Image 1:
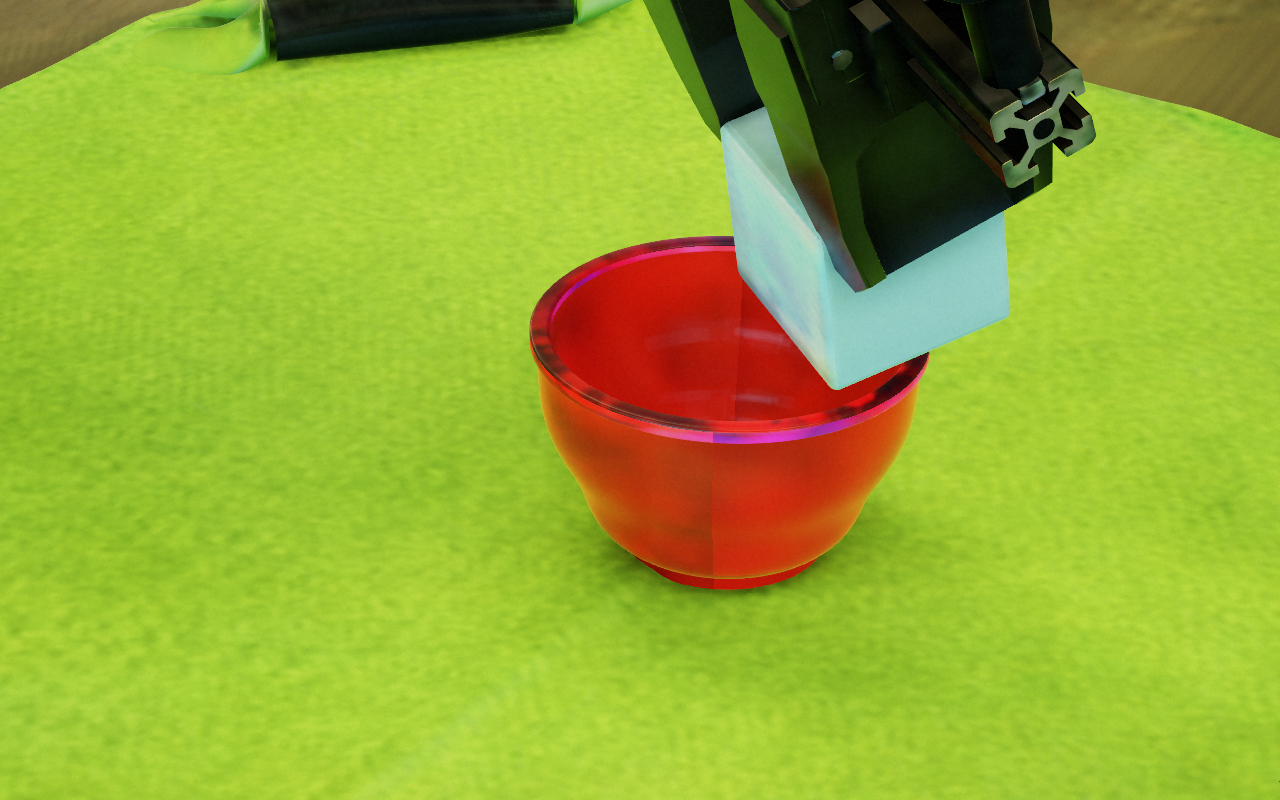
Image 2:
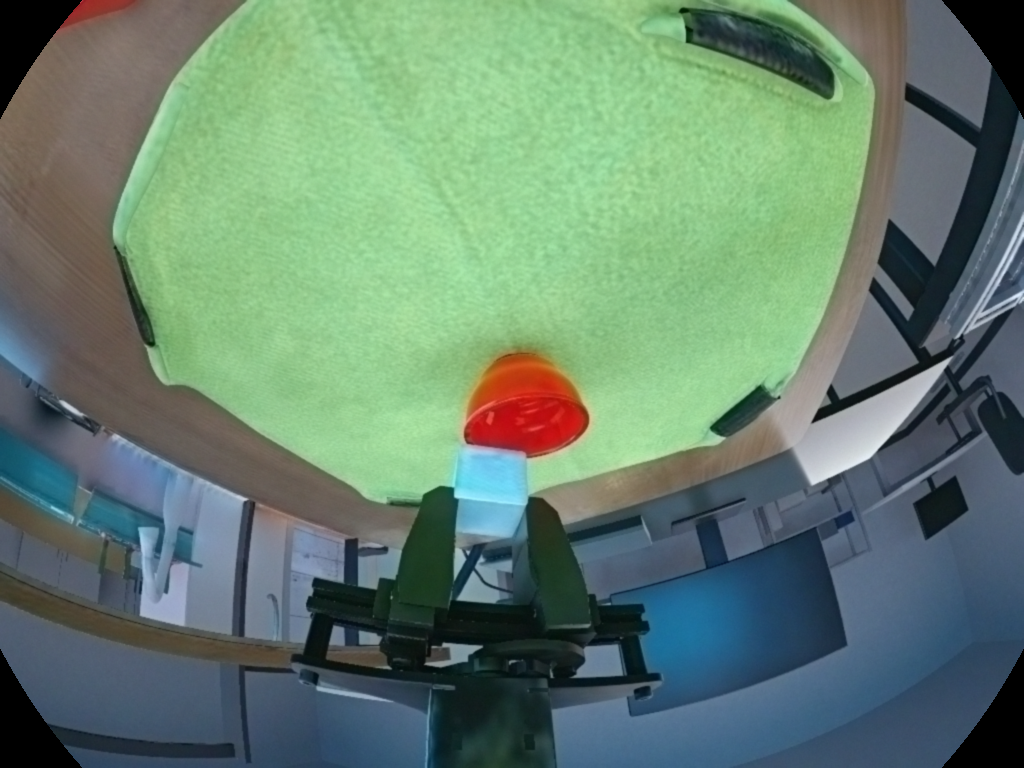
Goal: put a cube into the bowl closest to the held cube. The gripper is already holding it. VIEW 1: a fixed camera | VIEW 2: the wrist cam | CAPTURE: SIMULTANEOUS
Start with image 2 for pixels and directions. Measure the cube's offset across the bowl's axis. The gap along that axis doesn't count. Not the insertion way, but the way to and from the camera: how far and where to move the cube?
7 mm closer to the camera
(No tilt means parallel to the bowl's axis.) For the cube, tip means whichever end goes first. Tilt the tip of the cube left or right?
Left
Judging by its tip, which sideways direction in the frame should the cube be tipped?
Left
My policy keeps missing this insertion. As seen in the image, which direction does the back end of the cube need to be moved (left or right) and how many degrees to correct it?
Right, 5 degrees
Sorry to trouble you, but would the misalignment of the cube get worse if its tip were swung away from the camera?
Yes
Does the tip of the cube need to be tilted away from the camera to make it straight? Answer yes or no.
no
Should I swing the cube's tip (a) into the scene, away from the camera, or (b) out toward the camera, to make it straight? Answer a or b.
b
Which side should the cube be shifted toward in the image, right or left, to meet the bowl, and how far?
Right, 16 mm
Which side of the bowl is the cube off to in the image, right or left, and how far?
Left, 16 mm
